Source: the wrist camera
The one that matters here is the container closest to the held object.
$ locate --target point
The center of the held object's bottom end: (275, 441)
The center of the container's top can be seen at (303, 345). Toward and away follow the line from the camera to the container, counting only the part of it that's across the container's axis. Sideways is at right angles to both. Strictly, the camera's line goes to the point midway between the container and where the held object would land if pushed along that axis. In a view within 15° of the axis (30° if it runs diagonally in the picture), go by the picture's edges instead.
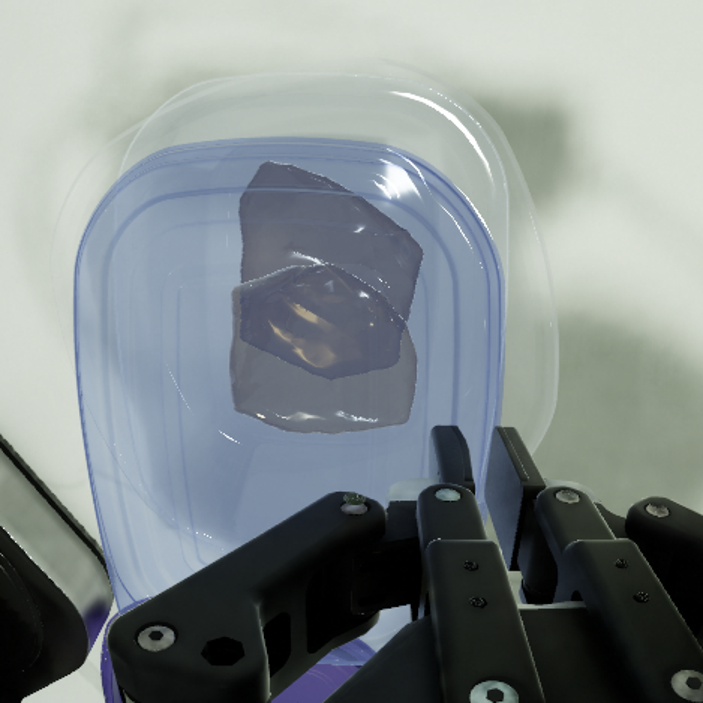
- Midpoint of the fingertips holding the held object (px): (470, 459)
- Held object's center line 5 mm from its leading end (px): (271, 448)
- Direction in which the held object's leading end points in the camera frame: [0.08, -0.33, 0.94]
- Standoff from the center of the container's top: 16 mm
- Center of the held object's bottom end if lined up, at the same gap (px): (297, 362)
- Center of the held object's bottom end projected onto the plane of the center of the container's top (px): (282, 419)
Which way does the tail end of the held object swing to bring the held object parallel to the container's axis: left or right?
Right
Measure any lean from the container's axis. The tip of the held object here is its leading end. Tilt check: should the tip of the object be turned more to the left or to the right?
left
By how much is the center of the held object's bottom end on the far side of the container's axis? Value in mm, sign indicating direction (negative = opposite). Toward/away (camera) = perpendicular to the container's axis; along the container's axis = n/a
24
